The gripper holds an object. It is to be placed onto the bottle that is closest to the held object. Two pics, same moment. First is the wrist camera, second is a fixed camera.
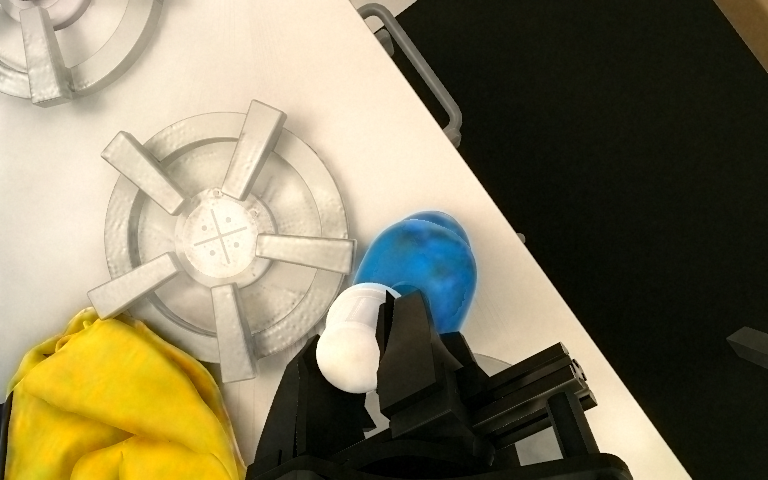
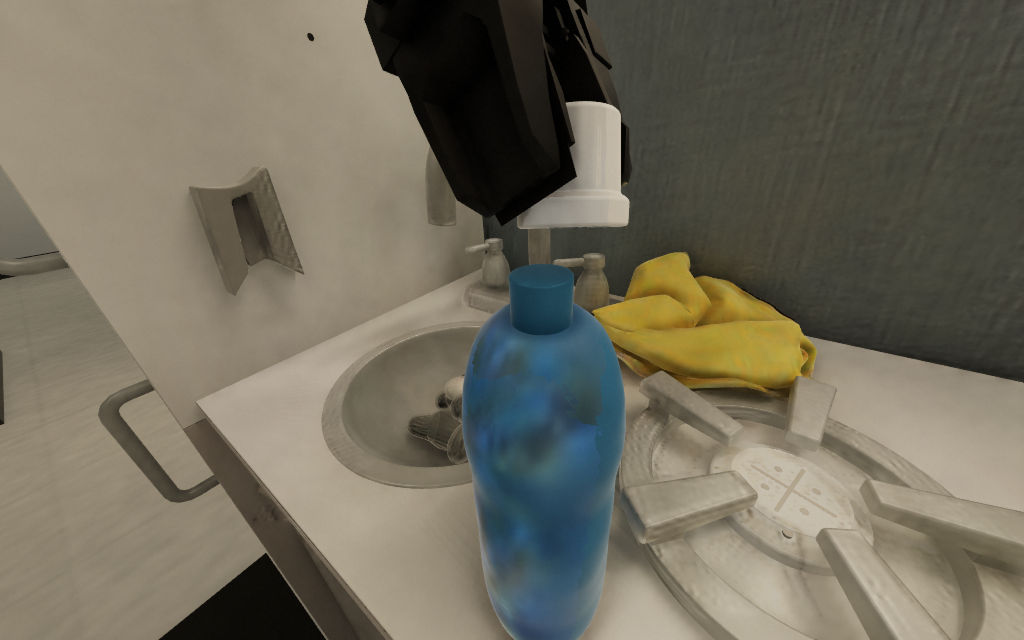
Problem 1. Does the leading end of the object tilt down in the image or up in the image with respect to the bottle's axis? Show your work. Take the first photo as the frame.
Leading end at [372, 323]
20 mm back along its center line: [356, 353]
If it were straight, that would be at [363, 336]
The difference has a component of 17.4 px down in the image
At about 3.85 px/mm, that's 17.4 / 3.85 = 4.5 mm
Its back end leans asin(4.5 / 20) = 13° that way, so its leading end points up in the image
Answer: Up

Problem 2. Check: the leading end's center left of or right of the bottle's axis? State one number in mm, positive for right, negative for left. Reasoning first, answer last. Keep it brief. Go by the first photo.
Leading end at [372, 323], bottle at [405, 309]
Gap along the axis ≈ 9.2 mm
Pushed straight on, it lands at [376, 318]
Its miss has a component of 28.8 px left
Scale that way ≈ 3.23 px/mm
Offset = 28.8 / 3.23 = 8.9 mm
Answer: -8.9

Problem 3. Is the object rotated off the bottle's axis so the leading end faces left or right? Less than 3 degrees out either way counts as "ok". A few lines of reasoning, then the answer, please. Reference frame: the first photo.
Leading end at [372, 323]
20 mm back along its center line: [356, 353]
If it were straight, that would be at [363, 336]
The difference has a component of 7.6 px left
At about 3.83 px/mm, that's 7.6 / 3.83 = 2.0 mm
Its back end leans asin(2.0 / 20) = 6° that way, so its leading end points right
Answer: Right

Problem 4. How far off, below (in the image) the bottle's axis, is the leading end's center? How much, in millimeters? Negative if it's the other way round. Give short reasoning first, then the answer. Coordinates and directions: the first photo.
Leading end at [372, 323], bottle at [405, 309]
Gap along the axis ≈ 9.2 mm
Pushed straight on, it lands at [376, 318]
Its miss has a component of 8.8 px down in the image
Scale that way ≈ 3.23 px/mm
Offset = 8.8 / 3.23 = 2.7 mm
Answer: +2.7

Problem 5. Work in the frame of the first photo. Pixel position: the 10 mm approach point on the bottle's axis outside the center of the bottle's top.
[402, 314]

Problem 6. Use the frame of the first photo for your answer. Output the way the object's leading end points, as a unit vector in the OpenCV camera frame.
[0.20, -0.25, 0.95]

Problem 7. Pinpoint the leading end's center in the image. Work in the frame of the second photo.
[571, 227]

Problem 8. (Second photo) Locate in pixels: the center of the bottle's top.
[541, 273]

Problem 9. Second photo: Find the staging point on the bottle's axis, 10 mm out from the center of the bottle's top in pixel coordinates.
[540, 231]

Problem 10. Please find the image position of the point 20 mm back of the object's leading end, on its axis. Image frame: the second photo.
[573, 134]

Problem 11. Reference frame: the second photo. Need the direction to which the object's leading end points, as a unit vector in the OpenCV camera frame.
[0.02, 0.97, 0.25]

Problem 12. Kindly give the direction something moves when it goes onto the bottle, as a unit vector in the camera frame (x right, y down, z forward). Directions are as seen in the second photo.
[0.04, 0.88, 0.48]

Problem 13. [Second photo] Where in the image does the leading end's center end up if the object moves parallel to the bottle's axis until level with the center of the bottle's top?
[569, 264]
